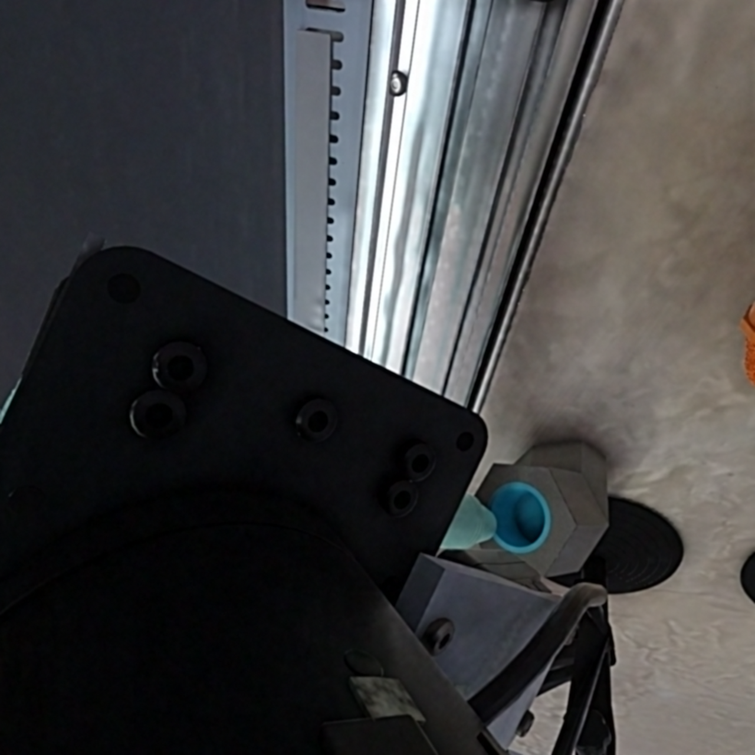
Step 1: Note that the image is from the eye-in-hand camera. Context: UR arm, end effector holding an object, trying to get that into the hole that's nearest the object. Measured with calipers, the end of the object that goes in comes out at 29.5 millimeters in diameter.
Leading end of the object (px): [483, 524]
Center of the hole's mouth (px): [516, 516]
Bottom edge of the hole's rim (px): [518, 547]
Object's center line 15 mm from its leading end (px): [470, 522]
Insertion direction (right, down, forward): [0.64, 0.21, 0.74]
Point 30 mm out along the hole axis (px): [490, 516]
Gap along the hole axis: 1.1 mm
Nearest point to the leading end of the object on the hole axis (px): [516, 516]
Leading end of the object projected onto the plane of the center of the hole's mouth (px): [484, 524]
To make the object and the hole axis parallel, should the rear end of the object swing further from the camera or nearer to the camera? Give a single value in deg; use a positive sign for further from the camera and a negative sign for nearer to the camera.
+1.7
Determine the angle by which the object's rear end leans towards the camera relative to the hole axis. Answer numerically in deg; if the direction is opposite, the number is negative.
+1.7
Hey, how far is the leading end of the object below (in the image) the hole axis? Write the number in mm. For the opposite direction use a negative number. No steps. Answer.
+4.3
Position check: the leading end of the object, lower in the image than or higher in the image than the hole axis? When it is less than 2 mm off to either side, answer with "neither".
Lower
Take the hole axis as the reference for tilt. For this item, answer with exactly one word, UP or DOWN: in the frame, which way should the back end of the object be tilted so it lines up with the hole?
DOWN
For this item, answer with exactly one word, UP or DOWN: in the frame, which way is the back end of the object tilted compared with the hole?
UP
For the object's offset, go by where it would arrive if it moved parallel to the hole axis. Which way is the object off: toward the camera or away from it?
Away from the camera, 19.8 mm.
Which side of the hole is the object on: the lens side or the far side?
the far side
